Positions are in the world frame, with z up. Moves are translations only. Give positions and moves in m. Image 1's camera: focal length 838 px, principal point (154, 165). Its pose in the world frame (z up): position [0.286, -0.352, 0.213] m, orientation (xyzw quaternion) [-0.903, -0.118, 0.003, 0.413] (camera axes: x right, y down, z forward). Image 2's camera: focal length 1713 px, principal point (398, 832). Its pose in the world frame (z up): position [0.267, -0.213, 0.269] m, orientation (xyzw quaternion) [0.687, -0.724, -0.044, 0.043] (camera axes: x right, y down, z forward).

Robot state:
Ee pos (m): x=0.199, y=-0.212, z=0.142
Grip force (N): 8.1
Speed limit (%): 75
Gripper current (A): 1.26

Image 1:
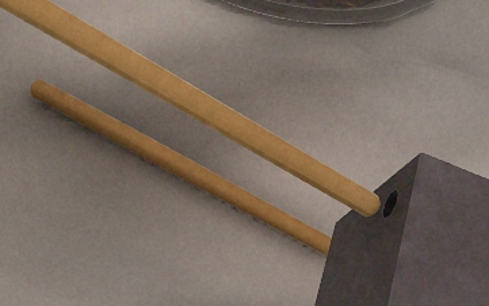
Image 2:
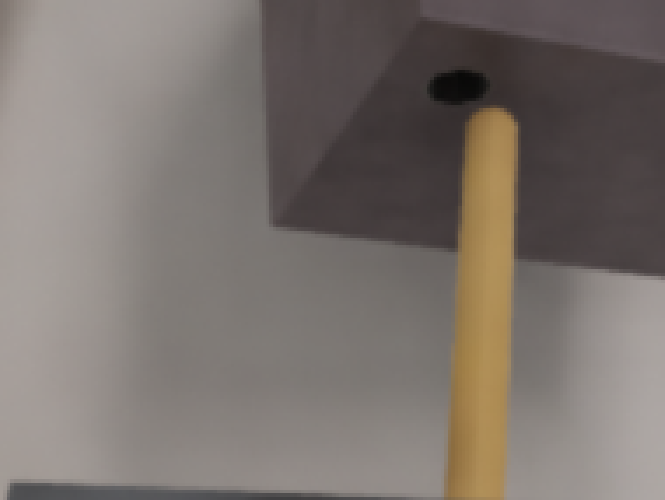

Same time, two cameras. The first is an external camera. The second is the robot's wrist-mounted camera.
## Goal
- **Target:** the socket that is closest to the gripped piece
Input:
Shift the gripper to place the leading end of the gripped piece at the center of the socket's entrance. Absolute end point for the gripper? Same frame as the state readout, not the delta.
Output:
x=0.202, y=-0.209, z=0.141
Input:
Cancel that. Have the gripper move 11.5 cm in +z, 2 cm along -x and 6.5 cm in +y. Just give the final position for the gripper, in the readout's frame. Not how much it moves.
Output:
x=0.179, y=-0.147, z=0.257
